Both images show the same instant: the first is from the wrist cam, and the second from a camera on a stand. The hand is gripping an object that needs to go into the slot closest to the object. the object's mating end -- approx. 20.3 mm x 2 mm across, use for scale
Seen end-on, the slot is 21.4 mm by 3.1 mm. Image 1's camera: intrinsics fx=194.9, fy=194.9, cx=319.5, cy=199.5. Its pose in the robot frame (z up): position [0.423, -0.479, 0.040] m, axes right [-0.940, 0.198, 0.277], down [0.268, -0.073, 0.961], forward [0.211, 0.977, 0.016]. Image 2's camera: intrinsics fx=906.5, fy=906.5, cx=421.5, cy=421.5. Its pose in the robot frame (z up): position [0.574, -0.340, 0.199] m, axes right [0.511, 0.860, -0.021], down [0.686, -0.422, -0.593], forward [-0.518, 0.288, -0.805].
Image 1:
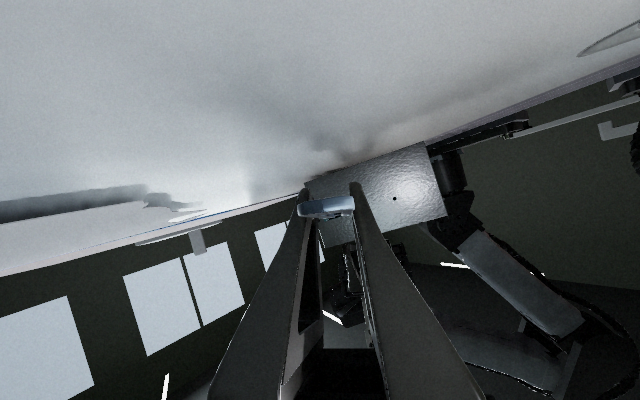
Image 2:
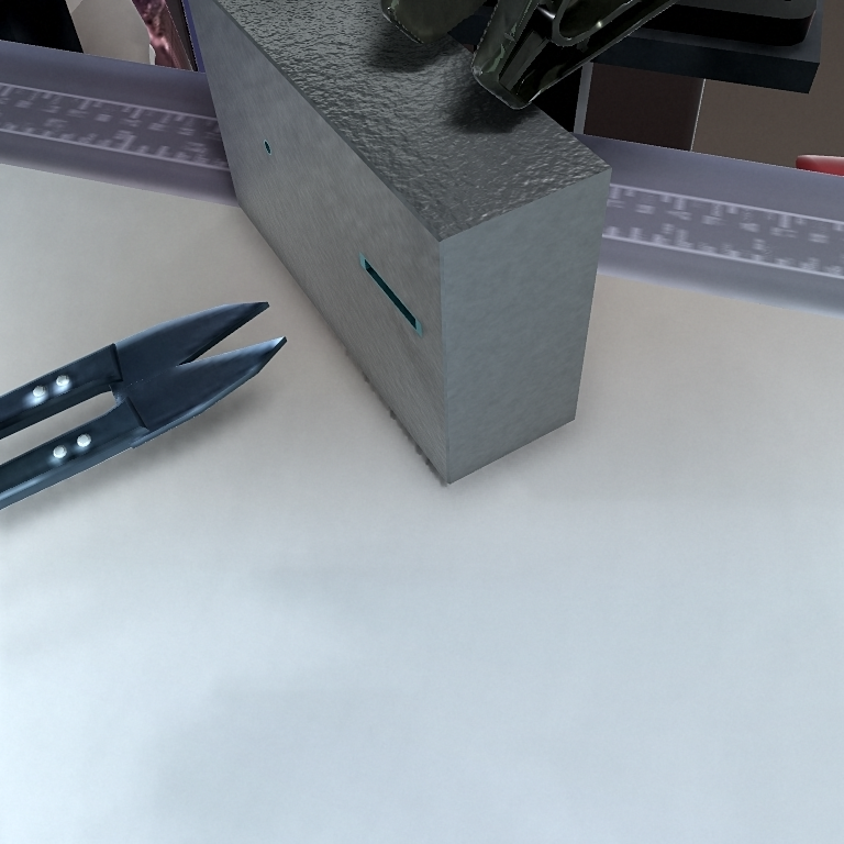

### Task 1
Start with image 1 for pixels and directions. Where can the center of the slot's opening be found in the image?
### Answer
(335,216)
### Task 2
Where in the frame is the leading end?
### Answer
(340,214)
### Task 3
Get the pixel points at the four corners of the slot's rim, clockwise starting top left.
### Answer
(325,218), (344,212), (345,215), (326,220)
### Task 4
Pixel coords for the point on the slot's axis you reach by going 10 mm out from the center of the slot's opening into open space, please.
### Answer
(334,218)
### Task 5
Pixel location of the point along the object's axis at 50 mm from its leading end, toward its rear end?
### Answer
(336,212)
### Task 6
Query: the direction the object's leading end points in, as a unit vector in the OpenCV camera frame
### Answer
[0.15, 0.10, 0.98]
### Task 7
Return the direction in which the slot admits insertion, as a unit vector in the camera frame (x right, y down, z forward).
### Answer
[0.20, -0.07, 0.98]
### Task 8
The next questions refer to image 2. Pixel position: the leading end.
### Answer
(277,321)
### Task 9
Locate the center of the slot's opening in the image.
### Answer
(389,293)
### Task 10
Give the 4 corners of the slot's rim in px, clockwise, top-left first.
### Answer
(364,258), (415,319), (416,330), (365,269)
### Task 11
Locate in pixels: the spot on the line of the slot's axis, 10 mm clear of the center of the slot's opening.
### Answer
(346,312)
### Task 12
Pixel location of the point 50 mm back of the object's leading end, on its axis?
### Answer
(51,428)
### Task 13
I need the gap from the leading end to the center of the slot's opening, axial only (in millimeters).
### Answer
22.3 mm
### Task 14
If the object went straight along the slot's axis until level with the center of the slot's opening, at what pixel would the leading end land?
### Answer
(371,280)
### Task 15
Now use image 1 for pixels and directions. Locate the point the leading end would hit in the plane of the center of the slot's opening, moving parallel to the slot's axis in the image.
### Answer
(342,211)
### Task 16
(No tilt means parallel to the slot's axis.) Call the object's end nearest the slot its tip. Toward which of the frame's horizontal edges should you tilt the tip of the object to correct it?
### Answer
Toward the top edge
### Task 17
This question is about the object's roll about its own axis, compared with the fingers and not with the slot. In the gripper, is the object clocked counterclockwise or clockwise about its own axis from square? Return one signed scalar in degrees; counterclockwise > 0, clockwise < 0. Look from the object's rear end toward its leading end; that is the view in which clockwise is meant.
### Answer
+3
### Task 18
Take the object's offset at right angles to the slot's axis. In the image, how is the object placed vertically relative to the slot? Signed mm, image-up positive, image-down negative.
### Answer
+5.4 mm
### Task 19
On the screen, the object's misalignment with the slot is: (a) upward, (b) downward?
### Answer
(a) upward
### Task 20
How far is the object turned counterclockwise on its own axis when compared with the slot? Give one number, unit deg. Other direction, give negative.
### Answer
-9
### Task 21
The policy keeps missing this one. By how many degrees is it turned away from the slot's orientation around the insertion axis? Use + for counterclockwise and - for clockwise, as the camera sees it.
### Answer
-9°
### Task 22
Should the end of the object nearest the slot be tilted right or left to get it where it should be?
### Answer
right
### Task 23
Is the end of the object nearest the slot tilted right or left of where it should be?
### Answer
left
